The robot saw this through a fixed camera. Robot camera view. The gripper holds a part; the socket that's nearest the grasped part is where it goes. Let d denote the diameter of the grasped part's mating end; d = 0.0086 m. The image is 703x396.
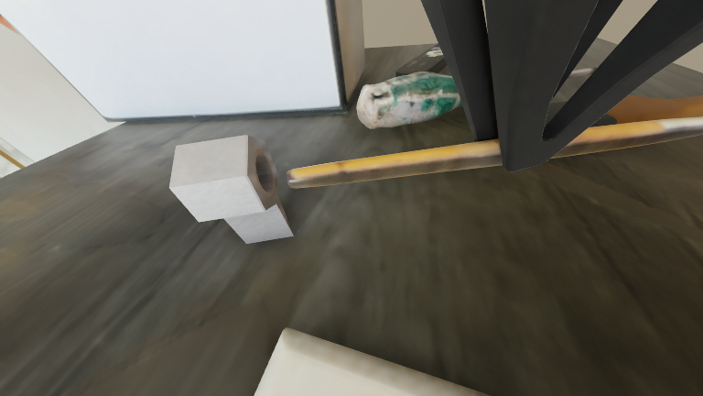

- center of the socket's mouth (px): (265, 173)
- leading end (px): (289, 179)
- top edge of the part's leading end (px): (287, 170)
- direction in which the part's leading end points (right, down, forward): [-0.99, 0.13, -0.05]
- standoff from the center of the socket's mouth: 6.5 mm
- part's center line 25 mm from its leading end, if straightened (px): (352, 169)
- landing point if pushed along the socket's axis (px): (272, 182)
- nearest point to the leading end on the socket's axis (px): (283, 170)
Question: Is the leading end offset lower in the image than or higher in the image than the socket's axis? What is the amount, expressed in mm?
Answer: 3.7 mm lower
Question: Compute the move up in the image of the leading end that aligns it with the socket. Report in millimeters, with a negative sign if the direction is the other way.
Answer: +3.7
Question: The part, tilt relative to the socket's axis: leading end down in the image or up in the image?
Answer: up
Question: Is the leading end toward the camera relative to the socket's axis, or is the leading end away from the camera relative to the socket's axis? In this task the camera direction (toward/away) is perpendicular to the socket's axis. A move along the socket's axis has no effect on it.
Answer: away
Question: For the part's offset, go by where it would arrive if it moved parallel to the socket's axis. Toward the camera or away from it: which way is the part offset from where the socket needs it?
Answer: Away
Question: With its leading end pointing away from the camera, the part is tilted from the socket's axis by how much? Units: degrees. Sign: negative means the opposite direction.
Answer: -1.1
